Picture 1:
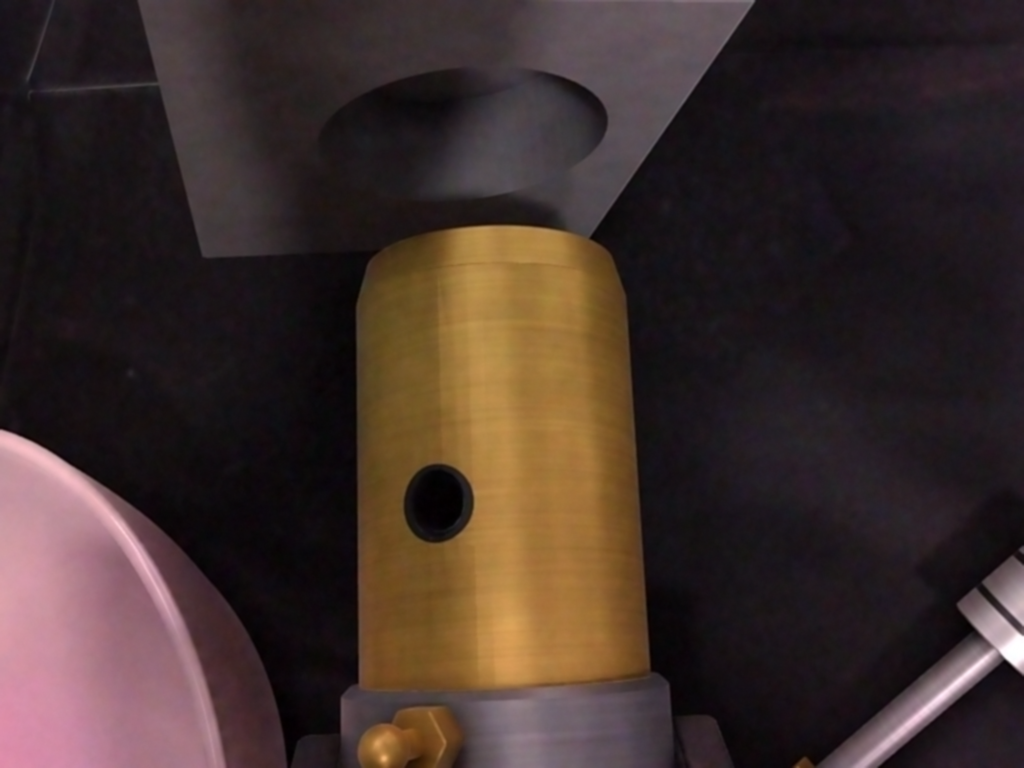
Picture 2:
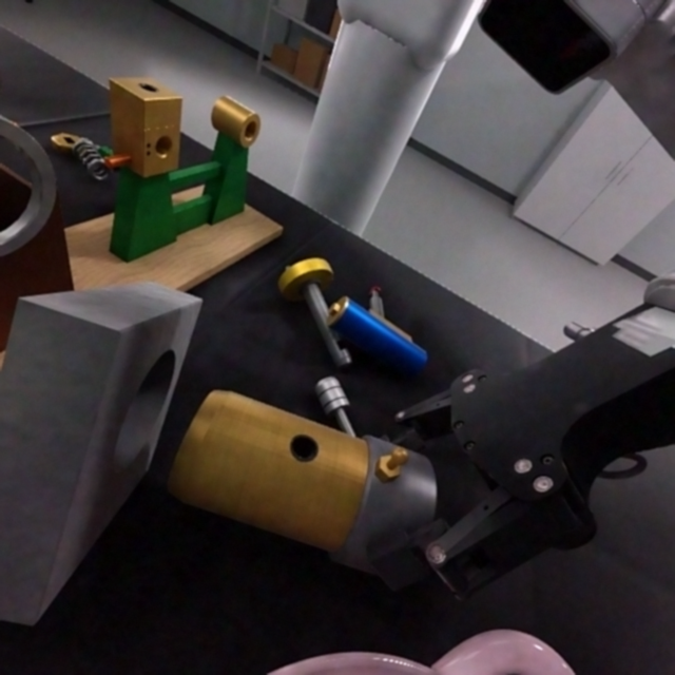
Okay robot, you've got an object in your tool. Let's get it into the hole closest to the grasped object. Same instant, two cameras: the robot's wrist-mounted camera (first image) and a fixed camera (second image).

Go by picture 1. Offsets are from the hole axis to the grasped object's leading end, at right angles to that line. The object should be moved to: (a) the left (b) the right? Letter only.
a
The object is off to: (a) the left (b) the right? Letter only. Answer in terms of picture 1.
b
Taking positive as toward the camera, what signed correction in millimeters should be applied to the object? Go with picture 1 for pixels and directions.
+11 mm
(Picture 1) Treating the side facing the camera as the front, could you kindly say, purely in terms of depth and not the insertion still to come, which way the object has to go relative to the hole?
Toward the front
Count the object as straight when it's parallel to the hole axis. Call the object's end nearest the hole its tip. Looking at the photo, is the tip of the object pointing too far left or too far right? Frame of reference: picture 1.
It's pointing too far right.
